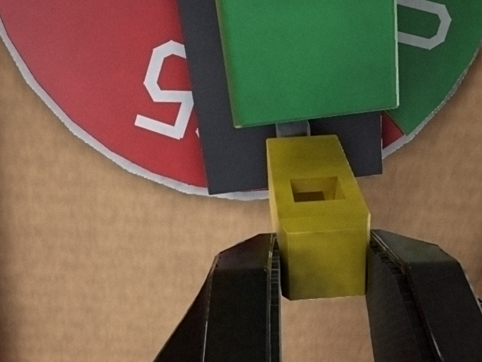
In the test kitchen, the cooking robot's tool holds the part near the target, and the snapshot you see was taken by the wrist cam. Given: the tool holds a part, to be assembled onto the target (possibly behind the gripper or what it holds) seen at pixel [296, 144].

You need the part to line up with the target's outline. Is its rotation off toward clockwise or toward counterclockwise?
It's off toward clockwise.
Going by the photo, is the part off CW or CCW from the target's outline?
It's off 3° CW.
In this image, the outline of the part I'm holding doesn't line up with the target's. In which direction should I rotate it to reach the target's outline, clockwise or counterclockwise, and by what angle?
Counterclockwise, 3°.
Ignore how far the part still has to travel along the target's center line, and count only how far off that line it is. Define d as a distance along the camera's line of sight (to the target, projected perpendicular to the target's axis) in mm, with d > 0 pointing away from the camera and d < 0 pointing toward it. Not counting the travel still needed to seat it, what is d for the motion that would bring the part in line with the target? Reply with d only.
-5
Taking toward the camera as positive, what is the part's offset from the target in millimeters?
-5 mm
